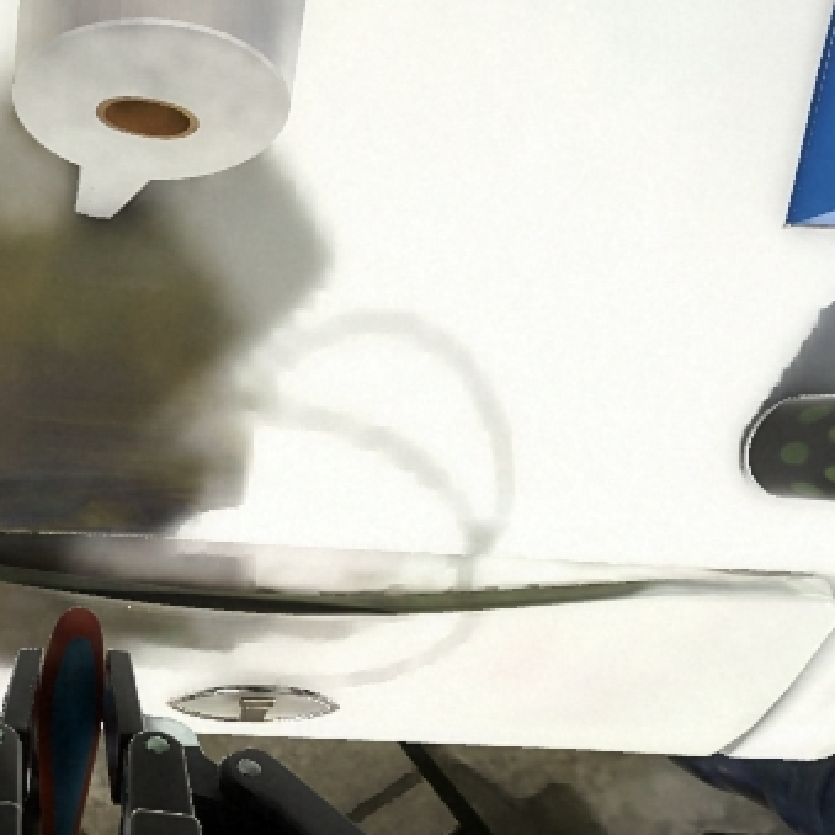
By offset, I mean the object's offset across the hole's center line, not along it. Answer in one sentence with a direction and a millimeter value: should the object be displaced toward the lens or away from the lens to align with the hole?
It should be displaced 11.6 mm away from the lens.

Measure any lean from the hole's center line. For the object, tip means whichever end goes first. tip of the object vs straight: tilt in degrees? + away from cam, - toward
+15.0°

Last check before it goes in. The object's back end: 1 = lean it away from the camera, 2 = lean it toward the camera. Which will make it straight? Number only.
1

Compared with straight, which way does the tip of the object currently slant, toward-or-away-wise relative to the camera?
Away from the camera

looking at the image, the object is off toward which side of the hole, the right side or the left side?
the left side

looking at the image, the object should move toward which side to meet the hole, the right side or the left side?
the right side

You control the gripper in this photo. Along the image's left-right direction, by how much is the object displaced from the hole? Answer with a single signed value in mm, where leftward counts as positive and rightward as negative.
+4.1 mm
